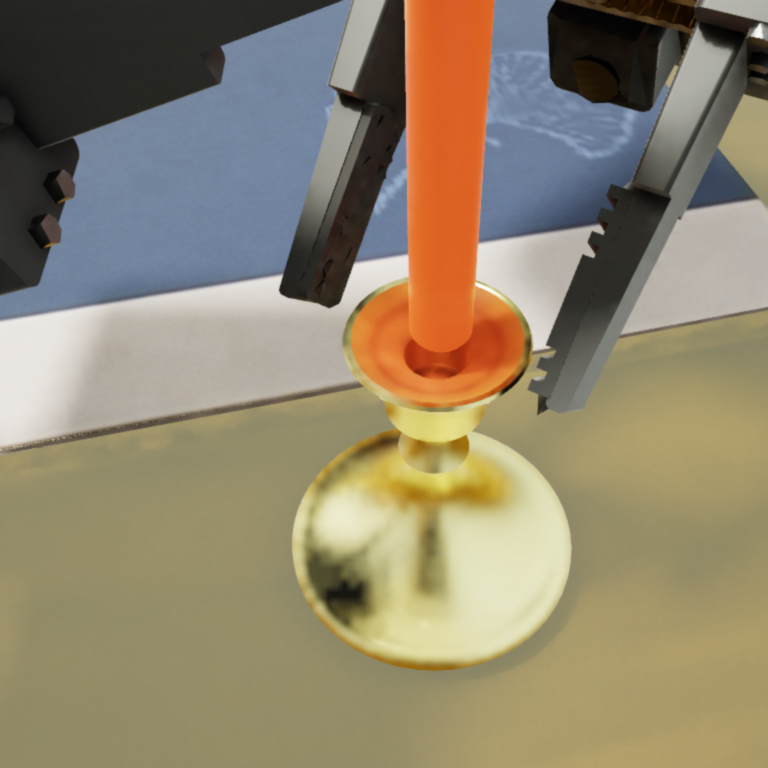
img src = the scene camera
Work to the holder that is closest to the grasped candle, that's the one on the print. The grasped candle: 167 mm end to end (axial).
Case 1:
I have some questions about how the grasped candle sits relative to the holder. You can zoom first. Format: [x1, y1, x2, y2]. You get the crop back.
[250, 160, 590, 500]
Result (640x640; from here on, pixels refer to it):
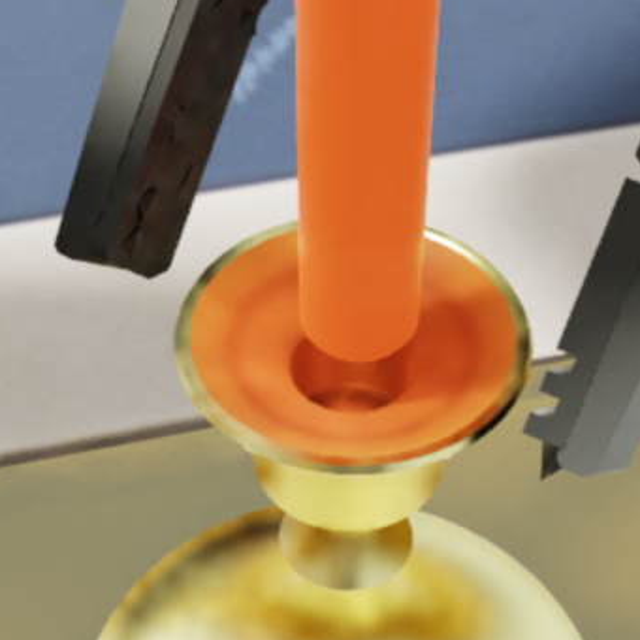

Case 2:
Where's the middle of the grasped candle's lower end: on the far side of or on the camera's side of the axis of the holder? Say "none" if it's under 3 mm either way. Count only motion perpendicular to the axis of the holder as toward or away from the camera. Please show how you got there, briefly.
Leading end at [359, 320], holder at [352, 331]
Gap along the axis ≈ 1.4 mm
Pushed straight in, it lands at [358, 330]
Its miss has a component of 1.5 px away from the camera
Scale that way ≈ 7.28 px/mm
Offset = 1.5 / 7.28 = 0.2 mm
Final answer: none

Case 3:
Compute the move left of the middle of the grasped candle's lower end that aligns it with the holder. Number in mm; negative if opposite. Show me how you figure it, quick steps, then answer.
Leading end at [359, 320], holder at [352, 331]
Gap along the axis ≈ 1.4 mm
Pushed straight in, it lands at [358, 330]
Its miss has a component of 6.2 px right
Scale that way ≈ 10.22 px/mm
Offset = 6.2 / 10.22 = 0.6 mm
Final answer: 0.6

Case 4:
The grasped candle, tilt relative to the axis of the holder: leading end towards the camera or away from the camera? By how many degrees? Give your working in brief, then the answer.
If it were straight, the grasped candle would be seen about 45° from end-on
It's seen about 40° from end-on
Its upper end leans 45 - 40 = 5° towards the camera, so its leading end points away from the camera
Final answer: 5 degrees away

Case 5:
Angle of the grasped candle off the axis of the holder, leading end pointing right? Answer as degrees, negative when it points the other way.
0
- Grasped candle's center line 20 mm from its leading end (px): [363, 175]
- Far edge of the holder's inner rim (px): [356, 225]
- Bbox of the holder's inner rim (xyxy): [195, 226, 510, 450]
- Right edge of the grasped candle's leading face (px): [418, 321]
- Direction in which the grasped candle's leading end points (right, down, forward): [0.03, 0.59, 0.81]
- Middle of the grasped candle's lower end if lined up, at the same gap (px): [352, 321]
